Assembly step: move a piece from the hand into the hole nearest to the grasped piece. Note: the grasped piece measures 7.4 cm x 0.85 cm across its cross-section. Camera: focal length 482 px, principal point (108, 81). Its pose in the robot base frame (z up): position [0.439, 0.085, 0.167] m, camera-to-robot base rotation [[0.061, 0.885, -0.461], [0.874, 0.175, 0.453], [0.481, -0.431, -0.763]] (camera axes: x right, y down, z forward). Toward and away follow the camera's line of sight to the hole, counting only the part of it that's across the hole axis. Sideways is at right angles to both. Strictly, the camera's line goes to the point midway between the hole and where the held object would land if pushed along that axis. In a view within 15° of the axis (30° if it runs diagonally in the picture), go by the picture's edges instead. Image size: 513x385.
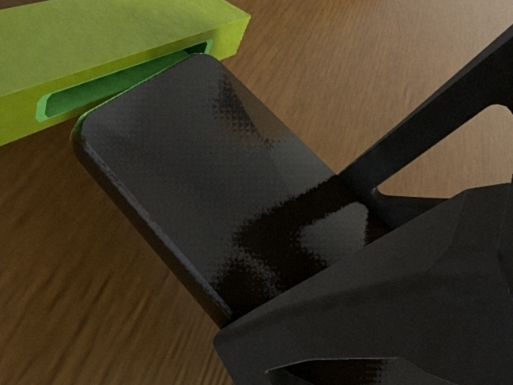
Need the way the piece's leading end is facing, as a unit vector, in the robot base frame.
[-0.79, -0.57, -0.22]
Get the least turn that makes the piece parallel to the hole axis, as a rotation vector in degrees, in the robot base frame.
[11, -13, -6]
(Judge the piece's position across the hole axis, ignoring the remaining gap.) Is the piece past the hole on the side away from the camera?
No
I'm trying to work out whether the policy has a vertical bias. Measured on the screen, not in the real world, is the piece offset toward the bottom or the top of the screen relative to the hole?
Bottom
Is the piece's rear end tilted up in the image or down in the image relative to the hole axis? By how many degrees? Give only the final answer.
8 deg down
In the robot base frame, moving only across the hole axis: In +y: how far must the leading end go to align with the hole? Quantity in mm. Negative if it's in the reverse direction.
1.6
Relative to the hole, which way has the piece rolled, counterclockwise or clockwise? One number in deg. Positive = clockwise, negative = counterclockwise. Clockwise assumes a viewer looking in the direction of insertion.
0
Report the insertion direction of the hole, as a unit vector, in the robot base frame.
[-0.77, -0.41, -0.49]
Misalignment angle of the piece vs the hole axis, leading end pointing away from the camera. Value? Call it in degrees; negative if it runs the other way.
-16
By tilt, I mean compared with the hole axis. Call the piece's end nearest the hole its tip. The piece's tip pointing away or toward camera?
toward
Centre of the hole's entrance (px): (136, 75)
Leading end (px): (140, 85)
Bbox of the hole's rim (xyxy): [45, 43, 207, 114]
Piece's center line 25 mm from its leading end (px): (193, 141)
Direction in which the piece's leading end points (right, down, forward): [-0.65, -0.71, 0.28]
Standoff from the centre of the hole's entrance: 4.3 mm
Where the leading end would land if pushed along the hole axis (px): (132, 78)
